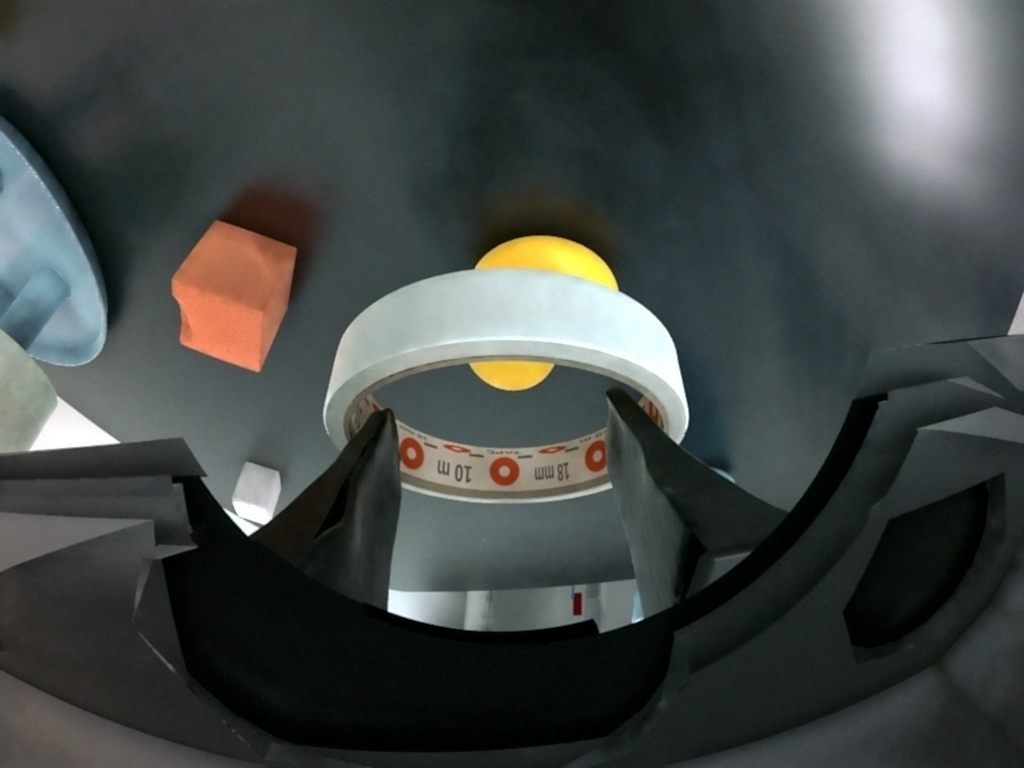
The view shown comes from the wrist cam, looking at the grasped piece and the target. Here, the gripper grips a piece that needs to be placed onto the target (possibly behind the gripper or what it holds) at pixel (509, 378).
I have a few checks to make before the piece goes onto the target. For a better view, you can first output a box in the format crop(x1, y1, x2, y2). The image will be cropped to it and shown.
crop(340, 140, 890, 690)
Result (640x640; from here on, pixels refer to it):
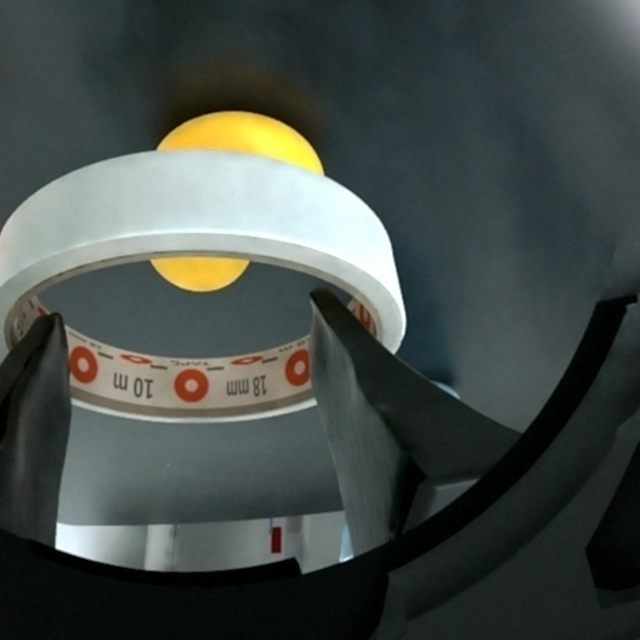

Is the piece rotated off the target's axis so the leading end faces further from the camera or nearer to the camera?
nearer

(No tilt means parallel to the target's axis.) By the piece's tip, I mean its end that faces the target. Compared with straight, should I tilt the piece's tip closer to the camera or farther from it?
Farther from the camera.

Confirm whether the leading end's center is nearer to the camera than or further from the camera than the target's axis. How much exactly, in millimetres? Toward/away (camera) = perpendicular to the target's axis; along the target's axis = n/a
nearer, 6 mm

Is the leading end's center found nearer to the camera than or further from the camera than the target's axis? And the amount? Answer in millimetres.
nearer, 6 mm

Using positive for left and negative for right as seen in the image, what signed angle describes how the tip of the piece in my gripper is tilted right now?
4°

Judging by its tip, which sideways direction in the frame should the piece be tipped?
Right
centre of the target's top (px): (197, 277)
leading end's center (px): (194, 287)
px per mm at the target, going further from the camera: 2.5
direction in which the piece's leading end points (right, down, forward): [0.00, -0.85, 0.53]
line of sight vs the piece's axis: 58°
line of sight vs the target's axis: 52°
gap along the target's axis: 8 mm
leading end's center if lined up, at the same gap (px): (194, 303)
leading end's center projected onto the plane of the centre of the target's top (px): (196, 261)
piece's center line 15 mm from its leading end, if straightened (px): (188, 343)
